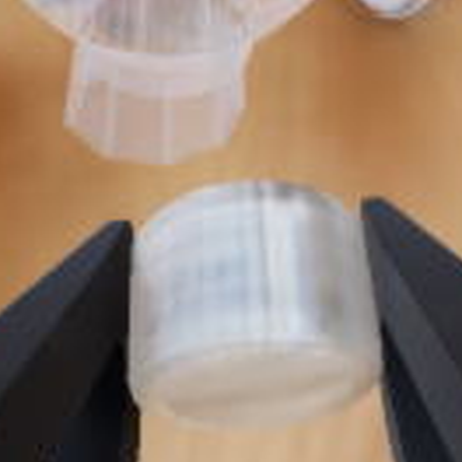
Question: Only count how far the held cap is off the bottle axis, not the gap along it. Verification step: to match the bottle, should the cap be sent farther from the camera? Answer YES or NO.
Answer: NO
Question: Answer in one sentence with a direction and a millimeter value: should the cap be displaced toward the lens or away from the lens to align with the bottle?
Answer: It should be displaced 6.0 mm toward the lens.
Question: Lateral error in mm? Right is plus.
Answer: 12.1 mm
